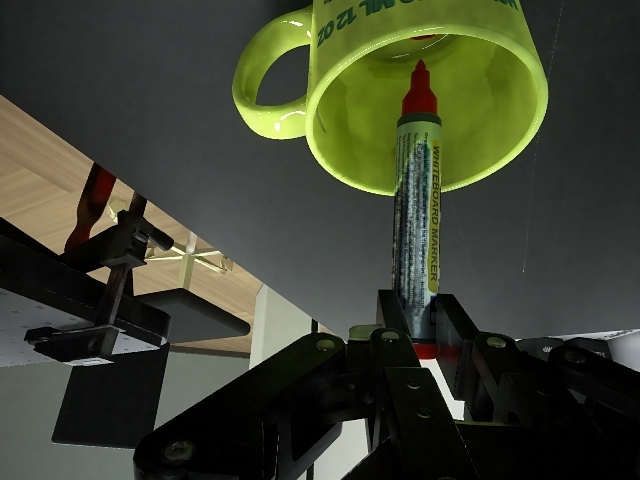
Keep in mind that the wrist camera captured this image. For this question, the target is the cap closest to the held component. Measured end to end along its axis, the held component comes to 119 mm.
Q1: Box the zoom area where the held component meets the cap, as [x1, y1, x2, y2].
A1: [370, 0, 550, 180]
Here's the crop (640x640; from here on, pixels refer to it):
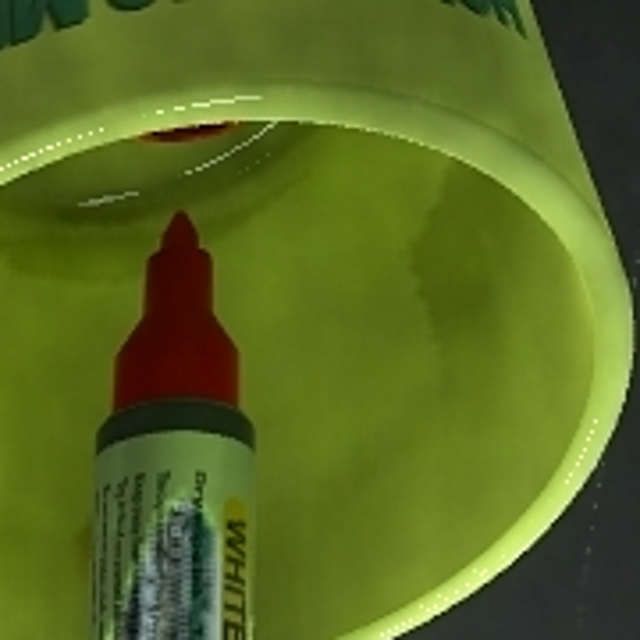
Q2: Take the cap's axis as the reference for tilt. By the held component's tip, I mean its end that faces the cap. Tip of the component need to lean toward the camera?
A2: Yes
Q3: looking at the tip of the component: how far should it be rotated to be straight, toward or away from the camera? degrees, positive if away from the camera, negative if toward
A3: -11°
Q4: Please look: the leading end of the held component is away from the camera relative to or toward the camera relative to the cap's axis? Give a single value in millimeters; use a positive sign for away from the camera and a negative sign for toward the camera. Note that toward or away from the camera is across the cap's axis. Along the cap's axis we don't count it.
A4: -4.8
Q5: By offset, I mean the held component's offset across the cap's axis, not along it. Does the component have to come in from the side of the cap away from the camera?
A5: No
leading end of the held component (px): (180, 212)
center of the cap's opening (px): (181, 111)
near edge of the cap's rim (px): (182, 81)
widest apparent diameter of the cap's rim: 132 px
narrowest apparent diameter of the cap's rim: 55 px
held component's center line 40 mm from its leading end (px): (171, 544)
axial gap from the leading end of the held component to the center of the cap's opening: 13.6 mm
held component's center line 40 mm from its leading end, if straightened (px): (172, 560)
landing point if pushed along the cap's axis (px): (183, 92)
